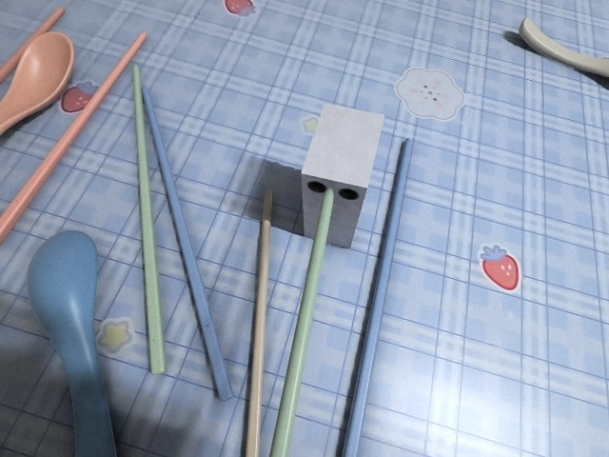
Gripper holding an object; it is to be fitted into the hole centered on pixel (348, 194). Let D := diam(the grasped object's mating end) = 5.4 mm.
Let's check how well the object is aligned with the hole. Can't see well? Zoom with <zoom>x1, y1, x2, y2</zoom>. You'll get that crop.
<zoom>270, 150, 370, 250</zoom>
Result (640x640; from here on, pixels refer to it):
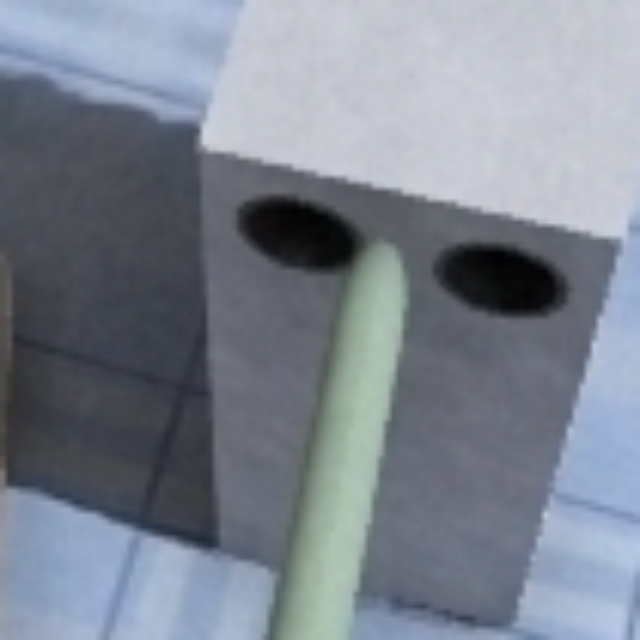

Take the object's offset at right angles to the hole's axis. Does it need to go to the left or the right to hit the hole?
right

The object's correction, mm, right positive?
9 mm

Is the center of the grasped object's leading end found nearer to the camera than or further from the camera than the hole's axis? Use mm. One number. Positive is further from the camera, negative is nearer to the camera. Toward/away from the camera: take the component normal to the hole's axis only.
-4

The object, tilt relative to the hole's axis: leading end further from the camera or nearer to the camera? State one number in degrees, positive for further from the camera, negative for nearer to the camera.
1

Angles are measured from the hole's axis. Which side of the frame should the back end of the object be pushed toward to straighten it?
Left

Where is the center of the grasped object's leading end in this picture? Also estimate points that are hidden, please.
x=382, y=242

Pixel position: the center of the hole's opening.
x=501, y=281

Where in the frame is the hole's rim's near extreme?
x=510, y=251

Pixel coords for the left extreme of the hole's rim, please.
x=444, y=266

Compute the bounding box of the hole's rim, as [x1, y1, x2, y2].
[444, 247, 558, 312]

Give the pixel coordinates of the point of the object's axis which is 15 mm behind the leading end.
x=348, y=421

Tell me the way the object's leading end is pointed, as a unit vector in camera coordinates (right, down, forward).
[0.19, -0.89, 0.42]

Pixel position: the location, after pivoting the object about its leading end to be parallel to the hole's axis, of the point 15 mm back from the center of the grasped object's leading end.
x=331, y=418

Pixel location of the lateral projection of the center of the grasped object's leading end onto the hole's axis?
x=496, y=297
